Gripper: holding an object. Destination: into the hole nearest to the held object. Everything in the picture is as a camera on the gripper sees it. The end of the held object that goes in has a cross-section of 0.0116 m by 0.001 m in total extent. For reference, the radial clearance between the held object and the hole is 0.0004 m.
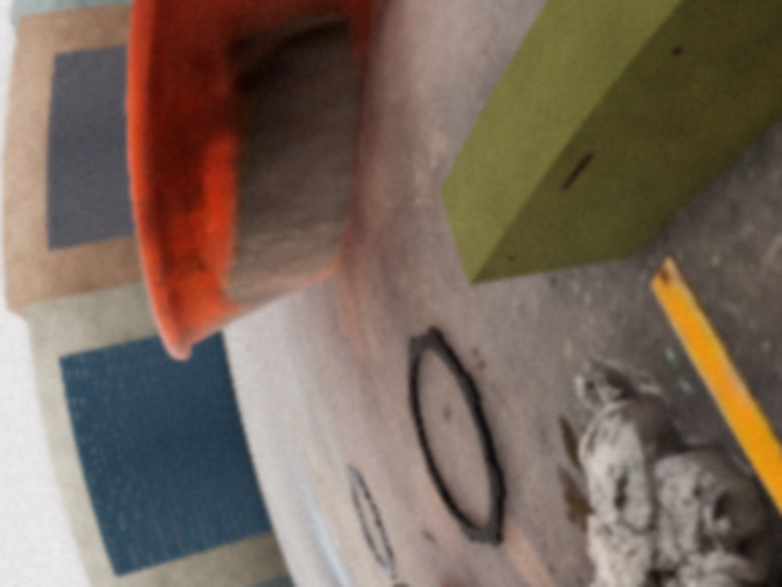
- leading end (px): (661, 269)
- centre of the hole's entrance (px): (576, 172)
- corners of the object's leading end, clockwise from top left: (669, 255), (674, 253), (653, 282), (649, 284)
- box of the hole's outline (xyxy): [561, 153, 592, 189]
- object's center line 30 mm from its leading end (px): (743, 414)
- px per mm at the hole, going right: 5.1
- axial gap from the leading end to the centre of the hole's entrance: 25.2 mm
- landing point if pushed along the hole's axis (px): (611, 155)
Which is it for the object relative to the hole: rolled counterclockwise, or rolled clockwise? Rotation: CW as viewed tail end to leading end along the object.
counterclockwise
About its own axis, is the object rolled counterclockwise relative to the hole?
yes
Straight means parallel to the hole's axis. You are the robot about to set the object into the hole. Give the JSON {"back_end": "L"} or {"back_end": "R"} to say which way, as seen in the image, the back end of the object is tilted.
{"back_end": "R"}
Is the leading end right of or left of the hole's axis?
right
